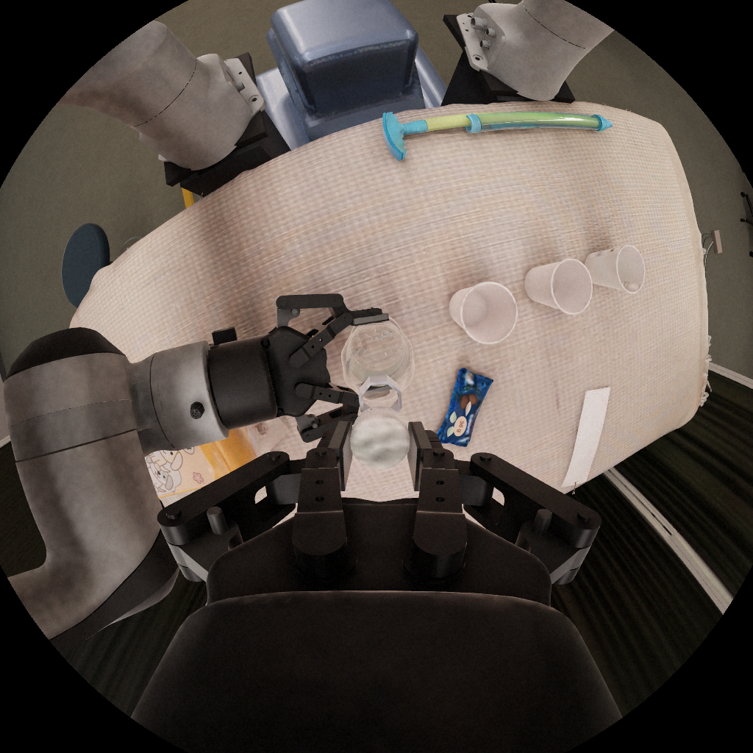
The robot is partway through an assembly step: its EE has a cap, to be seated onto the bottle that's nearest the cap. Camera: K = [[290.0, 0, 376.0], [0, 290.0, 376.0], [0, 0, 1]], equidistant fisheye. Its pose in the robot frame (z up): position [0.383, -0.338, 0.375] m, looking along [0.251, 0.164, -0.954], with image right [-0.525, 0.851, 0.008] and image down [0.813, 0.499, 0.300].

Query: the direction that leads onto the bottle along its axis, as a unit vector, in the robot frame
[0.00, 0.00, -1.00]

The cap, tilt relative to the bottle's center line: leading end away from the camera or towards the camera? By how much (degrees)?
away, 7°

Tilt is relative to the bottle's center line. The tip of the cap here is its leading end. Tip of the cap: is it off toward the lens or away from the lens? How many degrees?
Away from the lens, 7°

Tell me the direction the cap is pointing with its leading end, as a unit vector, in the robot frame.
[0.09, 0.08, -0.99]

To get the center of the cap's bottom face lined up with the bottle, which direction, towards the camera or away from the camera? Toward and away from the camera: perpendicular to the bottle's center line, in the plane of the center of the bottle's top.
towards

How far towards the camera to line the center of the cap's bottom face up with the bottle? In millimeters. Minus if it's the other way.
15.0

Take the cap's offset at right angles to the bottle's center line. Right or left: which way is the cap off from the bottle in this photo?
It's off to the left.

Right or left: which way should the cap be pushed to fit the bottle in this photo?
It should be pushed to the right.

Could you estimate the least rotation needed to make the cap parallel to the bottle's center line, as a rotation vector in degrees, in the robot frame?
[-5, 5, 0]

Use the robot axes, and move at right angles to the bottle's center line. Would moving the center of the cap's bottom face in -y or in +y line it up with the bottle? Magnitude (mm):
-y, 7.7 mm

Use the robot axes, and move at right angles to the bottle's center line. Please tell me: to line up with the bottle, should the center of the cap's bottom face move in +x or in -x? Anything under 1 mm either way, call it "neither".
-x

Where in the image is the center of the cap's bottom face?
x=380, y=432

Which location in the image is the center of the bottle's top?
x=380, y=401

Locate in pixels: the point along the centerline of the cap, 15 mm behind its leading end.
x=380, y=442

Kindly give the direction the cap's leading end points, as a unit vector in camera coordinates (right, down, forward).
[0.02, -0.18, 0.98]

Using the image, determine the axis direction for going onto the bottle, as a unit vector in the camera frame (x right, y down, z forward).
[-0.01, -0.30, 0.95]

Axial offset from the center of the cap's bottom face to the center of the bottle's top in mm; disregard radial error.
8.9 mm

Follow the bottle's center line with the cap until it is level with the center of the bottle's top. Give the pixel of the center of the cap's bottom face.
x=379, y=425

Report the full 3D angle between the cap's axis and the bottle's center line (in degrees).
7°
